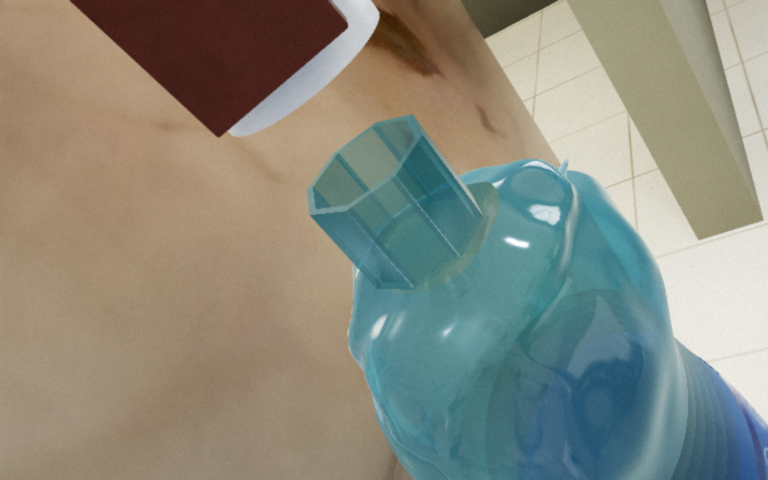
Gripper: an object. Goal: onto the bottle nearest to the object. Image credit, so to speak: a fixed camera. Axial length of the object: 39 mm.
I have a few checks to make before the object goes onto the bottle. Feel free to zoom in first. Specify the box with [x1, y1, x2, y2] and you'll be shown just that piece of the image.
[100, 0, 500, 400]
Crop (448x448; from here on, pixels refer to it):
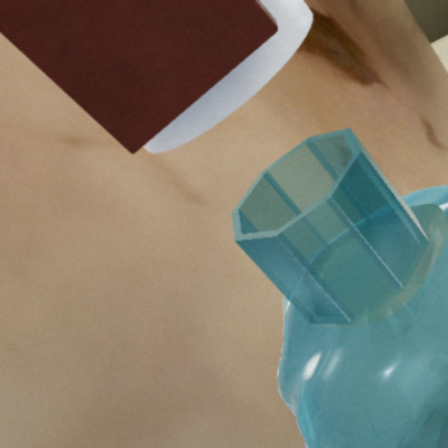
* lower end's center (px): (226, 78)
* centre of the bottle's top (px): (293, 183)
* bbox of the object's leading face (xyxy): [144, 8, 312, 152]
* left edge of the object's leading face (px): (144, 147)
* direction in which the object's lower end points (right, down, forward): [0.58, 0.66, 0.47]
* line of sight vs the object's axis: 75.8 degrees
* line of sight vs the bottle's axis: 66.9 degrees
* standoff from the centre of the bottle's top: 19.4 mm
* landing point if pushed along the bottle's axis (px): (303, 175)
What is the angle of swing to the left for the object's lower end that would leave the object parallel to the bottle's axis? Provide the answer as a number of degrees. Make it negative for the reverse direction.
+0.4
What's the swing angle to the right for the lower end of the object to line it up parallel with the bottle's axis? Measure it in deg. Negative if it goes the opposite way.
-0.4
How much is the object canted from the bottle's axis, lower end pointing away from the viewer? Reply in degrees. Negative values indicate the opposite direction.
-0.5
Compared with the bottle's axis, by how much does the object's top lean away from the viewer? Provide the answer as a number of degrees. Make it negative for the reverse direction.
+0.5
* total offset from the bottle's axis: 2.1 mm
